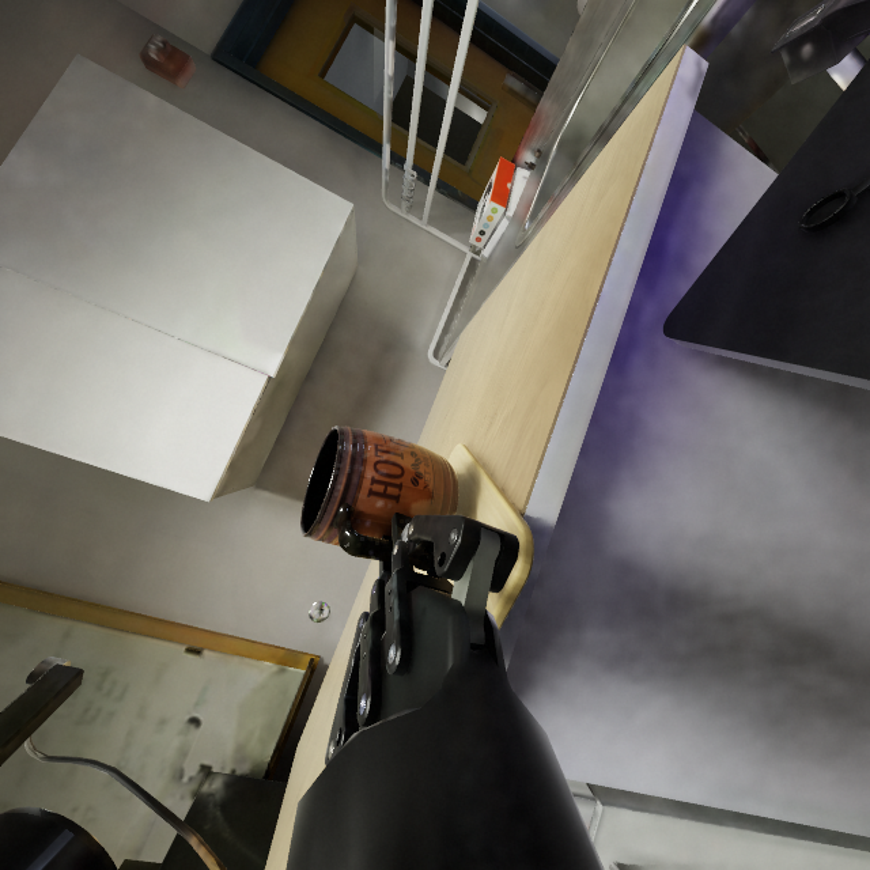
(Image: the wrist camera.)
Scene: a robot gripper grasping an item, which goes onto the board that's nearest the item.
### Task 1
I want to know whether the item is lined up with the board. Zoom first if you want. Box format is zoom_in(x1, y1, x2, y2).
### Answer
zoom_in(190, 260, 720, 790)
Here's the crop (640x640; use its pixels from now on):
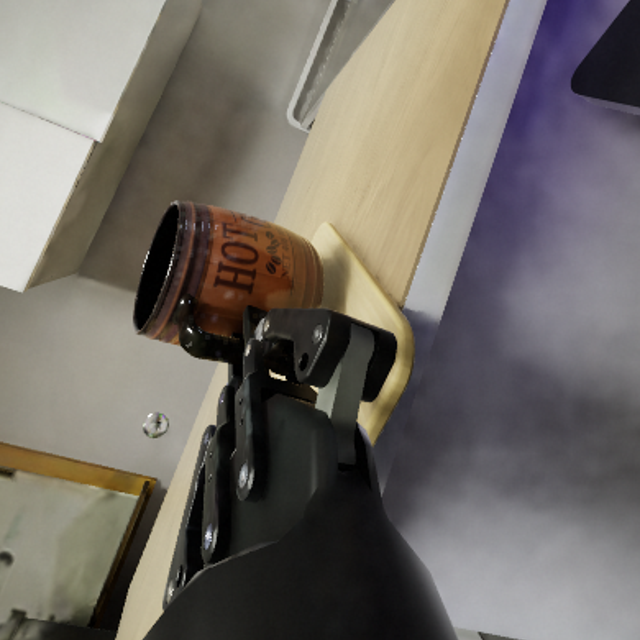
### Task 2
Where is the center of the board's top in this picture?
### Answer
(310, 330)
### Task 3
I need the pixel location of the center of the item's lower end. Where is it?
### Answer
(290, 291)
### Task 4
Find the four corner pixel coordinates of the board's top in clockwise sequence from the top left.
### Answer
(322, 216), (414, 339), (283, 578), (271, 327)
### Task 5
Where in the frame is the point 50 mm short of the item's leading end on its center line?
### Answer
(233, 277)
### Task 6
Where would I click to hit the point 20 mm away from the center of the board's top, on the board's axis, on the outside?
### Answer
(288, 323)
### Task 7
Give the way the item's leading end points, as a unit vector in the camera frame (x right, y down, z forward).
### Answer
[0.80, 0.32, 0.51]
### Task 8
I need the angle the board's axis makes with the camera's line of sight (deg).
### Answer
71°
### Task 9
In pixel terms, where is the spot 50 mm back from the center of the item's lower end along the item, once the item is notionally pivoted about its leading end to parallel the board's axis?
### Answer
(230, 270)
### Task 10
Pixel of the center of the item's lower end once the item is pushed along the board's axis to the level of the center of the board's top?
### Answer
(326, 305)
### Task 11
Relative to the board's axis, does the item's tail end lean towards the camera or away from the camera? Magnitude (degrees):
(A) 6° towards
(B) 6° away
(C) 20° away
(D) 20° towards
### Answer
D
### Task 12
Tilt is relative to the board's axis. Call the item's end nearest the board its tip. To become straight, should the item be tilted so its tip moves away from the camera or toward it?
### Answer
It should be tilted so its tip moves toward the camera.
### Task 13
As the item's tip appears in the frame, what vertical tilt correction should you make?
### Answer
Tip tilted down
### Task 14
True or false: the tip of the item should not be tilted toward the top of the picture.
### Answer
True
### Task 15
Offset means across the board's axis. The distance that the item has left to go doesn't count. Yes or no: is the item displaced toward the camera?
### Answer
Yes
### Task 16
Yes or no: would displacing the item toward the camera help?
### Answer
No
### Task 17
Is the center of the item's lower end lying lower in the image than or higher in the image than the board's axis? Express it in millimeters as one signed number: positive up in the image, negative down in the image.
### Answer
24
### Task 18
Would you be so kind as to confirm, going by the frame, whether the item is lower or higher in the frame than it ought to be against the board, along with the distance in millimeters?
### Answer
Higher, 24 mm
